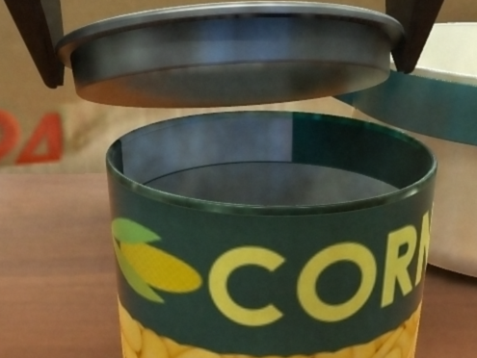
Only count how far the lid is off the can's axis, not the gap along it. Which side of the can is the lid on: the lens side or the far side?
the far side
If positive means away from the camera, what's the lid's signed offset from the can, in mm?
+5.2 mm
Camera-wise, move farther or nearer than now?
Nearer
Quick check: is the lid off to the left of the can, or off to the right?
It's off to the left.
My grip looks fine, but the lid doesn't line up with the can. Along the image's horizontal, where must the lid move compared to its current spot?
To the right of it.
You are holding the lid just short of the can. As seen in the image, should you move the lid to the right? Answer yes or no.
Yes
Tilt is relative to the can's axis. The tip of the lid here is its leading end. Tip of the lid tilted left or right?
Right
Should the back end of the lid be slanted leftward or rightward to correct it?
It should be slanted rightward.
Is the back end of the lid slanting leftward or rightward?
It slants leftward.
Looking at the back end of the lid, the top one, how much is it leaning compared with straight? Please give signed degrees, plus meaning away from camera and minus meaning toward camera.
+19.2°
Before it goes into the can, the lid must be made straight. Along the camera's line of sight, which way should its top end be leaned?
Toward the camera
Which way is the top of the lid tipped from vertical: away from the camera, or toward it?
away
